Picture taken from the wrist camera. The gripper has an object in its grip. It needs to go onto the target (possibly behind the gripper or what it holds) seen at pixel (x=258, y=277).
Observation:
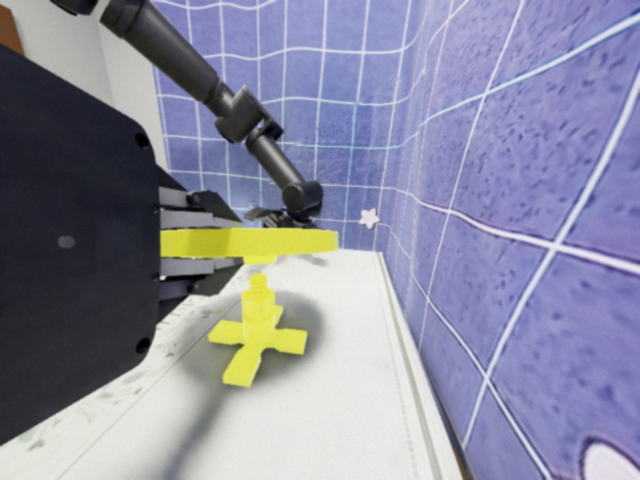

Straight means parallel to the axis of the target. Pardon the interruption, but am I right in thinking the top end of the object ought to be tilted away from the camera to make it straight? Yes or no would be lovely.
No

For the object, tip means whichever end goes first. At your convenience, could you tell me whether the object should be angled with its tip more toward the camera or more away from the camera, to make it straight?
Away

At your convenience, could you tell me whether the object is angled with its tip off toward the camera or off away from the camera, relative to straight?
Toward
